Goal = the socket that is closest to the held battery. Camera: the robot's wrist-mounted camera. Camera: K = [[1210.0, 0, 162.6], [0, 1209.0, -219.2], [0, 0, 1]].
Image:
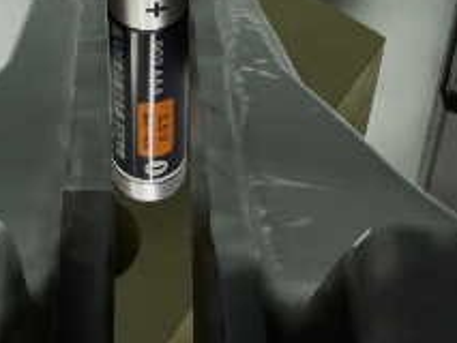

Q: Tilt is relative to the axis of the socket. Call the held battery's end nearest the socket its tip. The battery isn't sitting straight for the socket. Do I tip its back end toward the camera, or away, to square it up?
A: Toward
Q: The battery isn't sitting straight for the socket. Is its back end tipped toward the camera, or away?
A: Away
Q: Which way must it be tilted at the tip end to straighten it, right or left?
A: right
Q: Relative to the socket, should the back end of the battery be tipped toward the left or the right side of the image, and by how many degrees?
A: Toward the left side, 1.7 degrees
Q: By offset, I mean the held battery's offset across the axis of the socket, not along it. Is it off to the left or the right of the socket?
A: right
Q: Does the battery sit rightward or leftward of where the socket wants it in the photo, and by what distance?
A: Rightward, 7.9 mm
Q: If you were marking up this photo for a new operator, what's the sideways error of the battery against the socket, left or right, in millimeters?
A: Right, 7.9 mm
